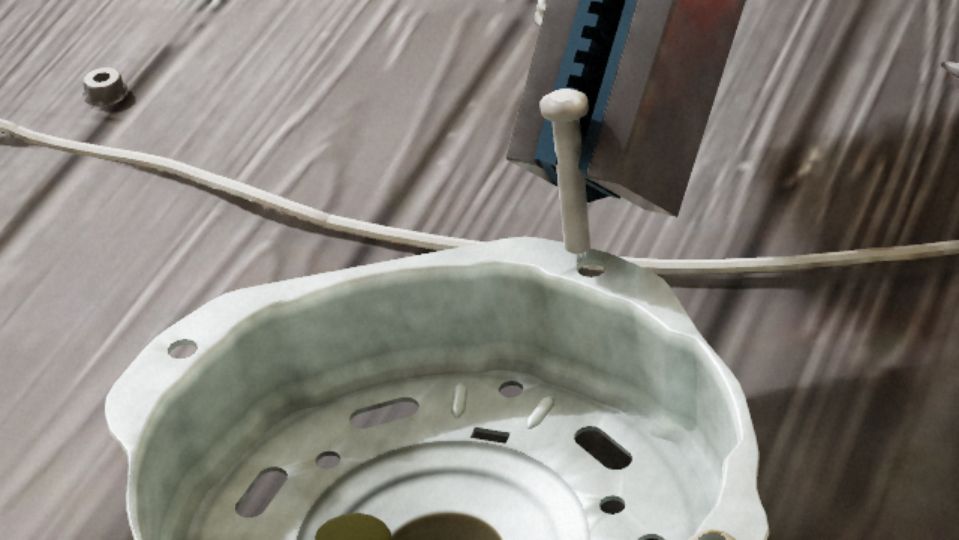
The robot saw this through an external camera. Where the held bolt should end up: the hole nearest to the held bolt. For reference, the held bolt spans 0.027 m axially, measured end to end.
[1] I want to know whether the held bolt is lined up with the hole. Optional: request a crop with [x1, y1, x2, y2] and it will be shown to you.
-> [420, 90, 670, 340]
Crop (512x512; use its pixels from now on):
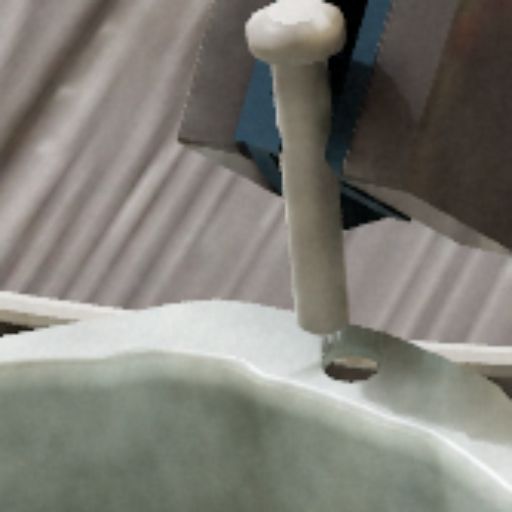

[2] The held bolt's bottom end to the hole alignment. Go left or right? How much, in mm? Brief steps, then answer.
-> Bottom at (324,326), hole at (351,363)
Gap along the axis ≈ 1.7 mm
Pushed straight in, it lands at (325,343)
Its miss has a component of 25.4 px left
Scale that way ≈ 12.95 px/mm
Offset = 25.4 / 12.95 = 2.0 mm
=> Right, 2.0 mm

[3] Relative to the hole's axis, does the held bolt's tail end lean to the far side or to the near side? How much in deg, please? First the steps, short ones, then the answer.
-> If it were straight, the held bolt would be seen about 52° from end-on
It's seen about 59° from end-on
Its tail end leans 59 - 52 = 7° to the far side, so its bottom points to the near side
=> Far side, 7°

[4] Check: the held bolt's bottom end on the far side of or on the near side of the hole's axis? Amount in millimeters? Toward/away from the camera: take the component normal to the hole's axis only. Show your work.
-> Bottom at (324,326), hole at (351,363)
Gap along the axis ≈ 1.7 mm
Pushed straight in, it lands at (325,343)
Its miss has a component of 22.1 px to the far side
Scale that way ≈ 8.1 px/mm
Offset = 22.1 / 8.1 = 2.7 mm
=> Far side, 2.7 mm
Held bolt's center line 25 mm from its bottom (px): (297,40)
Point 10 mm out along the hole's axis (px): (345,260)
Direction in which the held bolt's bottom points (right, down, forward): [0.10, 0.85, 0.52]
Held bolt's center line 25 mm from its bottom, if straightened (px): (306,61)
